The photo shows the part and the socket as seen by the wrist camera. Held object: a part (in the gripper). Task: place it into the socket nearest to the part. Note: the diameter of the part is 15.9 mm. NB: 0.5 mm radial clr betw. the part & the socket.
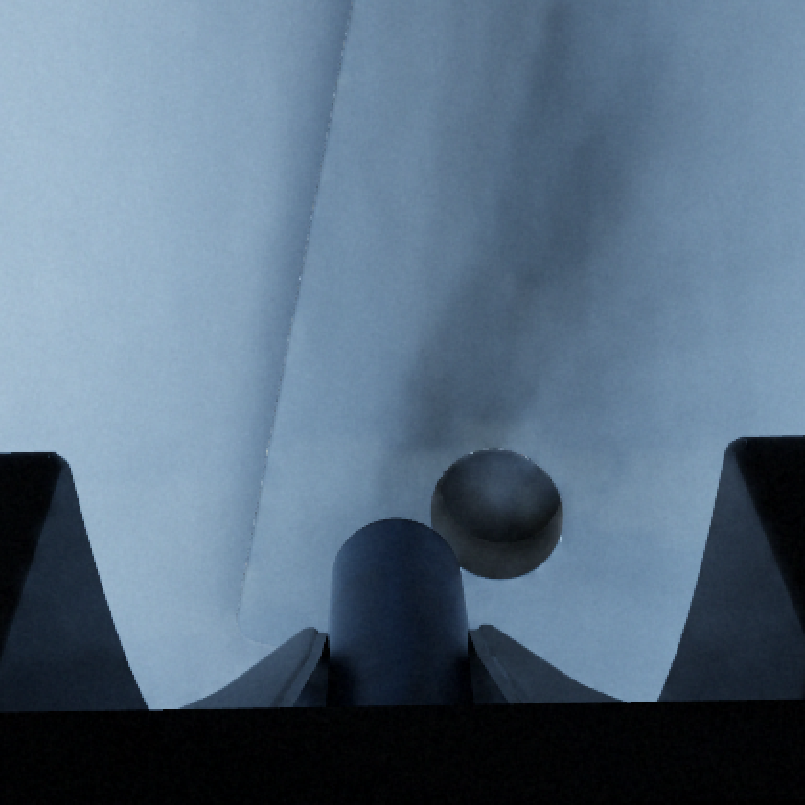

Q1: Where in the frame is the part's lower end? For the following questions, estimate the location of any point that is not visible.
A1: (396, 581)

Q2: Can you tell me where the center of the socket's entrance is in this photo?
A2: (496, 514)

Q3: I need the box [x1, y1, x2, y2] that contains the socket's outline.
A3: [431, 450, 561, 578]

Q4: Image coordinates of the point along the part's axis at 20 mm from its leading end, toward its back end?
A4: (398, 652)

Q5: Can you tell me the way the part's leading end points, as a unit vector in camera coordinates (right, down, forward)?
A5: [0.03, -0.05, 1.00]

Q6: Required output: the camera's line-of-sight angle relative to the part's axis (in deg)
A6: 22

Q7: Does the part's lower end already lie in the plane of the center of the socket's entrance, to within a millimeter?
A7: no

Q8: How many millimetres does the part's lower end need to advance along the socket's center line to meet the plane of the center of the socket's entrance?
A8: 16 mm

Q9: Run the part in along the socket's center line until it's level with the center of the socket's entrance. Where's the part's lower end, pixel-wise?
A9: (409, 536)

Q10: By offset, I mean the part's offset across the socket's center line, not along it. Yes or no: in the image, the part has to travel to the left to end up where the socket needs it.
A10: No

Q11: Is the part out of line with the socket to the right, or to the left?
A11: left

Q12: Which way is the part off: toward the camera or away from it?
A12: Away from the camera, 6 mm.

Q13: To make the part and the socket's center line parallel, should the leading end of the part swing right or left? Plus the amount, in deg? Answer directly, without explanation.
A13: 7° right

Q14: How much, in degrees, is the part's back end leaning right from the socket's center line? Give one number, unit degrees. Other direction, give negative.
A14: 7
